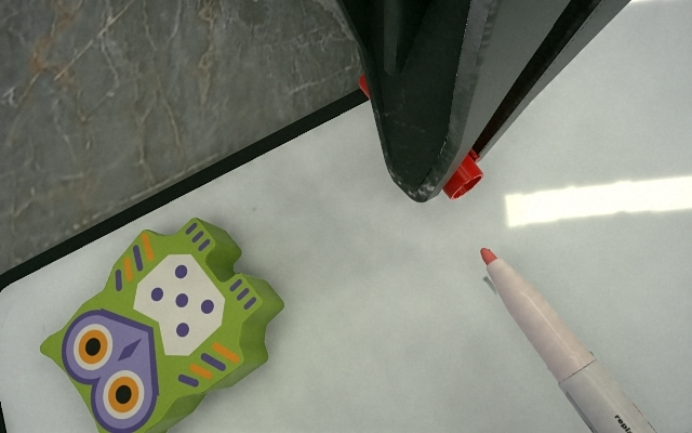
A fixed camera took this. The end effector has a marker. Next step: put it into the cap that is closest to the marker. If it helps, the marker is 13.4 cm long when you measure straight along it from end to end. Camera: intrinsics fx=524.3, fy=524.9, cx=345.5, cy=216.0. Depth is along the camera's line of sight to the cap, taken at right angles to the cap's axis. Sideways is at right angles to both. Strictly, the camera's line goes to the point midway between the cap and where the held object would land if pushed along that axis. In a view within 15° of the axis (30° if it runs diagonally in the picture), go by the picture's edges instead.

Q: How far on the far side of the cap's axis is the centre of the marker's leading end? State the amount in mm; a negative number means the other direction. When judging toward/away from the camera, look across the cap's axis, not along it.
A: -7

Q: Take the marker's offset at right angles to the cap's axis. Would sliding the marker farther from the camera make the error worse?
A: No

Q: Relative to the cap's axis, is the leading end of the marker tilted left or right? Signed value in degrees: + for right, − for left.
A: 0

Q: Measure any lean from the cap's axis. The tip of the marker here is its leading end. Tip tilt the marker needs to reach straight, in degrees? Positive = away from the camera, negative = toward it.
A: -8°

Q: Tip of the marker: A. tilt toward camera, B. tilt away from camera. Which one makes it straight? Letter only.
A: A

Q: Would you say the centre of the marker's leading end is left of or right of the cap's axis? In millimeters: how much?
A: 6 mm left

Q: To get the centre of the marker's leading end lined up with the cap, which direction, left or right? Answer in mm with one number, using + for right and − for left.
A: 6

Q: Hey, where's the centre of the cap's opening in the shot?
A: [467, 187]

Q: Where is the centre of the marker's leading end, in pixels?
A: [482, 248]

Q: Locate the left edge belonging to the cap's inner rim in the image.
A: [453, 197]

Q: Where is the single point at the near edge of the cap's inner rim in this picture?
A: [465, 184]

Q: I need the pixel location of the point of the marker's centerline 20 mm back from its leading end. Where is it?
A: [537, 320]

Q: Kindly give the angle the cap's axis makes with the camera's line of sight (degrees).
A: 78

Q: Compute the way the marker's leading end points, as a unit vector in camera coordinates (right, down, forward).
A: [-0.50, -0.76, 0.42]

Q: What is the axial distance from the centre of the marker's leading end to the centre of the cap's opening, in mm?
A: 15

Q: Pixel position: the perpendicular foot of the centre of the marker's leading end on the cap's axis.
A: [505, 234]

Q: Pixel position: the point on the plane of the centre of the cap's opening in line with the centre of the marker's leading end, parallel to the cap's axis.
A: [442, 198]
